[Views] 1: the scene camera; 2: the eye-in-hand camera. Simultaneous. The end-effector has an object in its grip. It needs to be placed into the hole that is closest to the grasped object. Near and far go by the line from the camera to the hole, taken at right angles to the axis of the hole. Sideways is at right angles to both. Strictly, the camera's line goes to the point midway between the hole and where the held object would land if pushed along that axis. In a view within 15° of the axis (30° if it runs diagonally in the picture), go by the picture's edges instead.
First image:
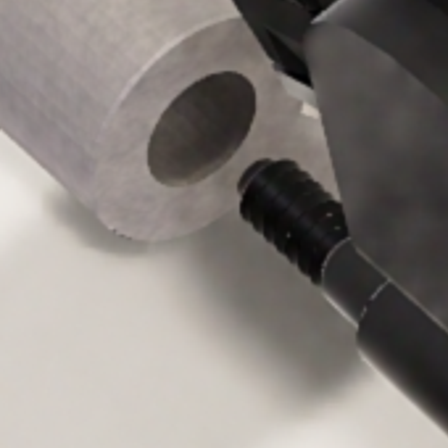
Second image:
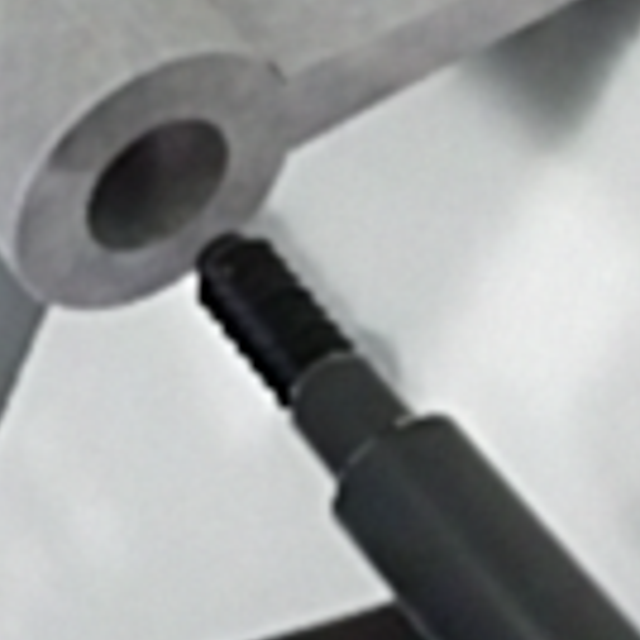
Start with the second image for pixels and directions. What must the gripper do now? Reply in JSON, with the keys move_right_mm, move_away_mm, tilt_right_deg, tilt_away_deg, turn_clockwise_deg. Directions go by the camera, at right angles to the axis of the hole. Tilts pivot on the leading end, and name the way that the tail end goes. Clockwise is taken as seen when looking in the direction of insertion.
{"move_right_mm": -0.4, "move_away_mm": -0.4, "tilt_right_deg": 1, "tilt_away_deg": 0, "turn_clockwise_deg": 0}

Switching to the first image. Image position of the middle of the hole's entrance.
[202, 129]

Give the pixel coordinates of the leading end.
[257, 179]

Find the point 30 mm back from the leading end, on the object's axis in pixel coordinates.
[432, 338]

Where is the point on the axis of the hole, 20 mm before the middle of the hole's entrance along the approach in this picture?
[317, 232]

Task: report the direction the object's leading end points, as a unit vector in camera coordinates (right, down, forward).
[-0.57, -0.56, 0.61]

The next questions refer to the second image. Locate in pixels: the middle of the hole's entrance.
[158, 186]

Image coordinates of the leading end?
[220, 255]

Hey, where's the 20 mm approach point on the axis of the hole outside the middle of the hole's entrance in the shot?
[285, 342]

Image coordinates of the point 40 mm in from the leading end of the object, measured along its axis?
[510, 607]

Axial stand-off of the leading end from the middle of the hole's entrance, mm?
9.3 mm

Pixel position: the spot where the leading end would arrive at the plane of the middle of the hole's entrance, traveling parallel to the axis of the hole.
[163, 185]

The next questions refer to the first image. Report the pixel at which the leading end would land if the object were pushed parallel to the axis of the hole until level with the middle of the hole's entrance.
[203, 132]
